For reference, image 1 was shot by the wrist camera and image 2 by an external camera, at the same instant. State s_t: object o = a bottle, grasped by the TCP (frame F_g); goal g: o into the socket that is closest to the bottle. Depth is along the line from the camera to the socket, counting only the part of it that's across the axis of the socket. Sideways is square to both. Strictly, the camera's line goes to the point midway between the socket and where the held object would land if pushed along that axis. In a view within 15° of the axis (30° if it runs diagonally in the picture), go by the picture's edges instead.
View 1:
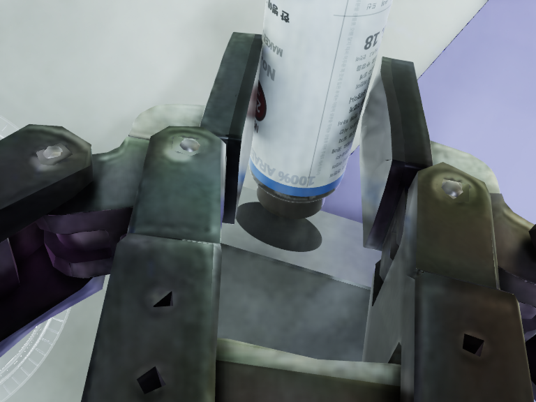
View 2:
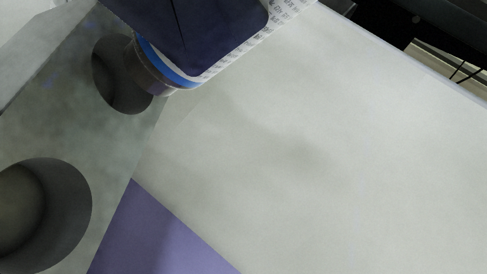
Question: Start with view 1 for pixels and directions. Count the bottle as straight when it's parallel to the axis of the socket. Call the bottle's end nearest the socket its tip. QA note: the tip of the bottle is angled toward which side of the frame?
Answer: Right
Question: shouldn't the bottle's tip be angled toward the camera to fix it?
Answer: yes
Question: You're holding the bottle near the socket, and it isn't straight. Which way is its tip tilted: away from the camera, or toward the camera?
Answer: away
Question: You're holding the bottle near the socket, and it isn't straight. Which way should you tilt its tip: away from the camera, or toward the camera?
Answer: toward
